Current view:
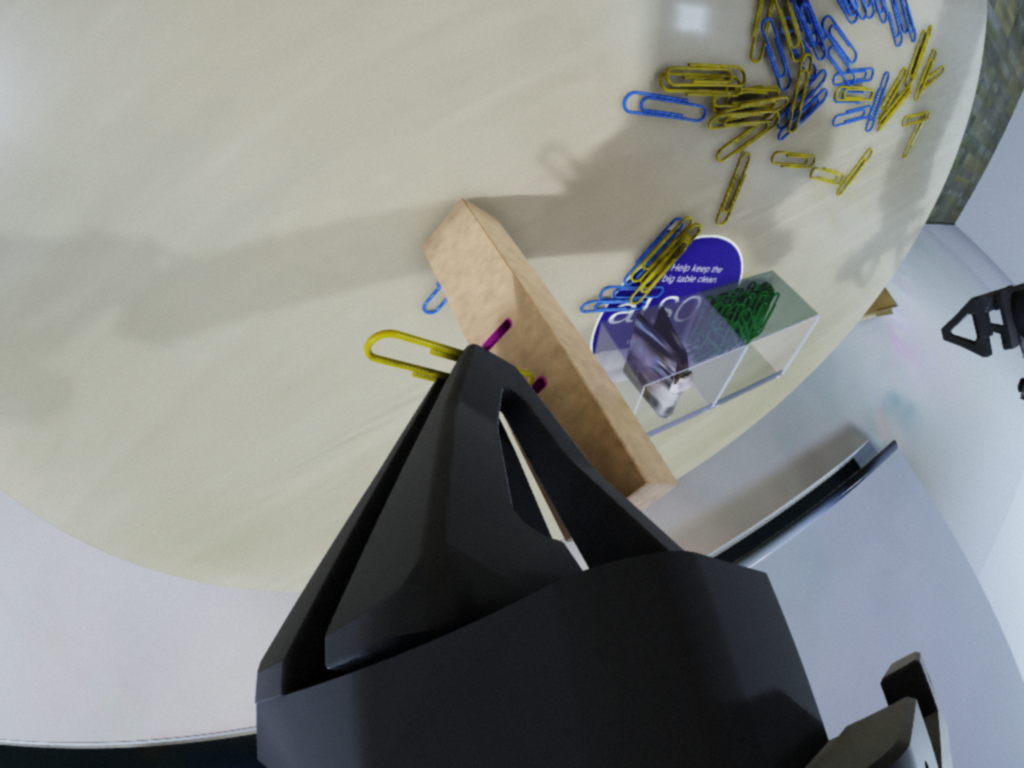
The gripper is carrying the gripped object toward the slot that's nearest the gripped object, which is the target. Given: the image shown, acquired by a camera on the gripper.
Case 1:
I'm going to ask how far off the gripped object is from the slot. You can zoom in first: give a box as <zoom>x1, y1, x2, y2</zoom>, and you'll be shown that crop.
<zoom>370, 300, 580, 510</zoom>
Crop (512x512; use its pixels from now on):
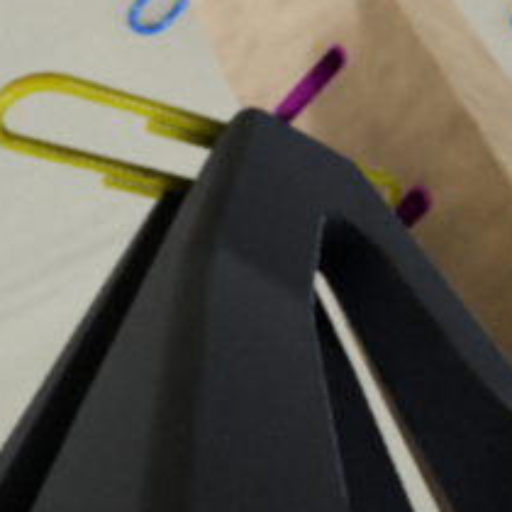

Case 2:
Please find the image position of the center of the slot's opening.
[386, 231]

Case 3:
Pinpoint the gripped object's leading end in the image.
[386, 213]

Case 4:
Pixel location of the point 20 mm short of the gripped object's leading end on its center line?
[255, 179]

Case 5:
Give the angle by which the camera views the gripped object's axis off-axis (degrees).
41.4°

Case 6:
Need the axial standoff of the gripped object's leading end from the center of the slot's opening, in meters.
0.0049 m

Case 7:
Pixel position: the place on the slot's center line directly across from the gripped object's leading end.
[359, 223]

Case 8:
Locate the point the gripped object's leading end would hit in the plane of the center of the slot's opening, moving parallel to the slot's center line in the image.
[413, 221]

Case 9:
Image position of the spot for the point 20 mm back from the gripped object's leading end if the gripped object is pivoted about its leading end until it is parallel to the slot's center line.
[257, 175]

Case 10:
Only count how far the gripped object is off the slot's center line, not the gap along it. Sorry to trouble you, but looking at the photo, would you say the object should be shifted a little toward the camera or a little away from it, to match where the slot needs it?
away

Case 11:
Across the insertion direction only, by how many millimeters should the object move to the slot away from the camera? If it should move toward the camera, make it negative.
+3.4 mm

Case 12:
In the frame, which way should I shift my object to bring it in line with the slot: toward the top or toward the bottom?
bottom

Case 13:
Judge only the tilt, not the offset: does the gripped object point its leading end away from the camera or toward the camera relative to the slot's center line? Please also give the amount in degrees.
Toward, 0.4°
